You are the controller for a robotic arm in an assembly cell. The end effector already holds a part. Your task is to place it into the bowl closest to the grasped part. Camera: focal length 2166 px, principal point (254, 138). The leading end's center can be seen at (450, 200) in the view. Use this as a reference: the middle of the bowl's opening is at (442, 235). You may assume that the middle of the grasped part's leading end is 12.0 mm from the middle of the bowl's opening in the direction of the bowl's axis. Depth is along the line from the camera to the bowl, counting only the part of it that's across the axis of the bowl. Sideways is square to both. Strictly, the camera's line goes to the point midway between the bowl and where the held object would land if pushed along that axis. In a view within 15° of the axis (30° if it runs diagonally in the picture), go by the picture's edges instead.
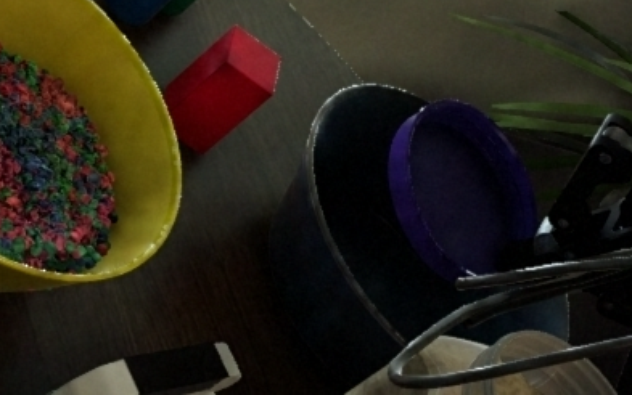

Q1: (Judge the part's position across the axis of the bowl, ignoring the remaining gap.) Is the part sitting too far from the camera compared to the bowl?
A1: Yes

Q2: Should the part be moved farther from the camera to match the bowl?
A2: No

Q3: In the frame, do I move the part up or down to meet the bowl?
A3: down

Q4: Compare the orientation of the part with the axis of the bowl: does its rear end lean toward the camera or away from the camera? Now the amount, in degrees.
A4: Toward, 5.0 degrees

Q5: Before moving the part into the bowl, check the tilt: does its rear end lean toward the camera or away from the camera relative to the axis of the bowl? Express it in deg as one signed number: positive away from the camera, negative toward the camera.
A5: -5.0

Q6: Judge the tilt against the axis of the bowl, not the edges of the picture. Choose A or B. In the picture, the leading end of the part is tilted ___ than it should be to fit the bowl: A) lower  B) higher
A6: B

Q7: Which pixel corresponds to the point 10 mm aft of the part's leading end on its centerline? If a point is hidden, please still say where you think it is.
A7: (466, 194)

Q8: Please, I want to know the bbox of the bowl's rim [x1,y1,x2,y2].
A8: [312, 91, 565, 389]

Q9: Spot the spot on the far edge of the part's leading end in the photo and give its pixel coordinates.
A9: (495, 169)

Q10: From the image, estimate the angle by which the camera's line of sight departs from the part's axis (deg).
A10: 53.3 degrees

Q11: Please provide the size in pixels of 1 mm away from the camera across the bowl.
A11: 1.1

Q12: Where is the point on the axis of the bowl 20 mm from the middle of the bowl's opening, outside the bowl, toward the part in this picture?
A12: (470, 214)

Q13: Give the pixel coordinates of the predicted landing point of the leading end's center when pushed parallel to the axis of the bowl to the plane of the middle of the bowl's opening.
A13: (434, 212)

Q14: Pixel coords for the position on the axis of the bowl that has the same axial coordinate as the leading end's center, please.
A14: (459, 222)

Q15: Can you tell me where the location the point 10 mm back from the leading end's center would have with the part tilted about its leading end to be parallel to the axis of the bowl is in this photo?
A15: (464, 190)
